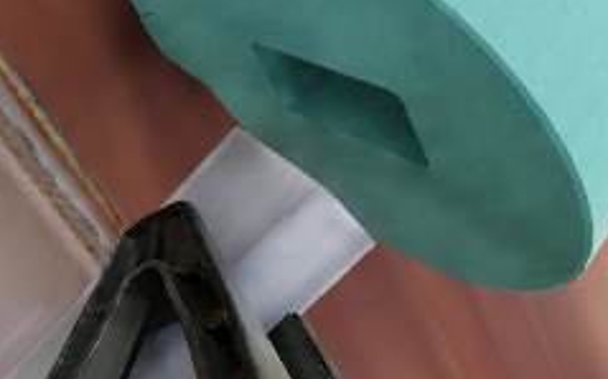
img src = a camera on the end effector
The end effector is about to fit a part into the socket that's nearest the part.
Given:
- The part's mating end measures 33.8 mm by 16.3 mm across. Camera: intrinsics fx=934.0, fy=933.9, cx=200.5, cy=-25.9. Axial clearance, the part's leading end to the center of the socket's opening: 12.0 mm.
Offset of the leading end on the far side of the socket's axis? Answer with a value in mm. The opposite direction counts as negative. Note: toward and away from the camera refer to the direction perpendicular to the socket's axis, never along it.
+9
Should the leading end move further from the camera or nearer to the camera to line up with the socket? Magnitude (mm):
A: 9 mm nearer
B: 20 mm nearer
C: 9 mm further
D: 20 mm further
A
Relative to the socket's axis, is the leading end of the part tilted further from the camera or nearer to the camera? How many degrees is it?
13° nearer
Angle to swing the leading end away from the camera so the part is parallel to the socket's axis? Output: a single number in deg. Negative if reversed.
+13
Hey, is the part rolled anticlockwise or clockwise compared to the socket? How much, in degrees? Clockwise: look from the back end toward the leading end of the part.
9° anticlockwise
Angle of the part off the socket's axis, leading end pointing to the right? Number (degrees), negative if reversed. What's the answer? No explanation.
+1
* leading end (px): [301, 180]
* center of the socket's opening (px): [335, 101]
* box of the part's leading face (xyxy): [232, 122, 380, 247]
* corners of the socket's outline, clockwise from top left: [247, 40], [398, 93], [432, 169], [283, 107]
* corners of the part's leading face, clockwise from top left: [232, 122], [327, 190], [380, 247], [280, 173]
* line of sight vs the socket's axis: 66°
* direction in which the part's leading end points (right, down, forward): [0.69, -0.70, 0.18]
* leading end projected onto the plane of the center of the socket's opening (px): [341, 134]
